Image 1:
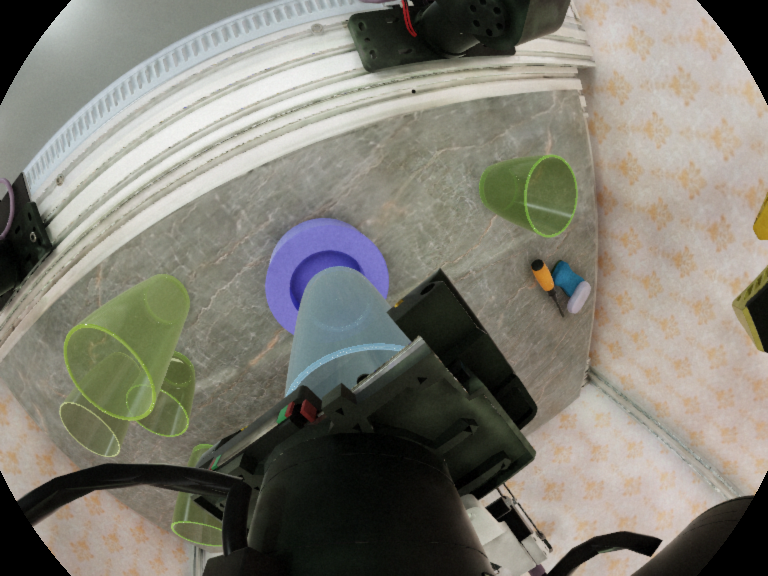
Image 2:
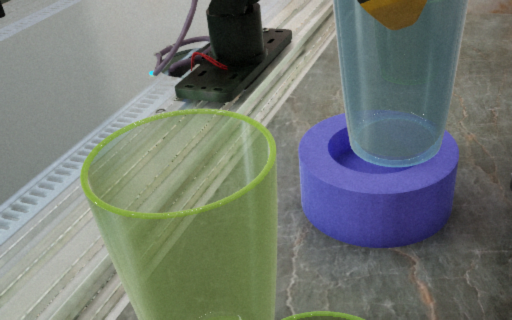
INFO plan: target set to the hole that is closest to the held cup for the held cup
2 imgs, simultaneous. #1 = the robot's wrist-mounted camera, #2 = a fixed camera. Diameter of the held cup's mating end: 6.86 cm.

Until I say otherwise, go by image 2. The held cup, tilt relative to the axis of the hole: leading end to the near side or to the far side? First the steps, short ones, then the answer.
If it were straight, the held cup would be seen about 59° from end-on
It's seen about 55° from end-on
Its rear end leans 59 - 55 = 4° to the near side, so its leading end points to the far side
Final answer: far side
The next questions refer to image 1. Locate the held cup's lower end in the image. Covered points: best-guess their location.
(338, 299)
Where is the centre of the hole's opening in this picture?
(328, 288)
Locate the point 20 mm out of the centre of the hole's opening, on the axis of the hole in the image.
(331, 297)
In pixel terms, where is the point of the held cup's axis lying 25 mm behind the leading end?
(341, 312)
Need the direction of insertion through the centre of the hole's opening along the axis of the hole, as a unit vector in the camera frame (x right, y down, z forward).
[-0.29, -0.36, 0.89]
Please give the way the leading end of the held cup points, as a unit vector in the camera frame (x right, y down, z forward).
[-0.24, -0.37, 0.90]
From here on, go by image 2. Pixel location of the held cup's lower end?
(394, 141)
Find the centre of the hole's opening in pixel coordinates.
(376, 146)
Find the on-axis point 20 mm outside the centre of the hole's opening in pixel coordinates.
(377, 122)
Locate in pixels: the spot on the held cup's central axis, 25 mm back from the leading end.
(395, 111)
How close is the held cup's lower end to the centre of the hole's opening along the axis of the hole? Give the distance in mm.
3.7 mm
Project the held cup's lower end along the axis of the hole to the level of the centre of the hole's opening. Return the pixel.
(394, 145)
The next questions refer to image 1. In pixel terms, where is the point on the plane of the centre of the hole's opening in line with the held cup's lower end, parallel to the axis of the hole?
(337, 298)
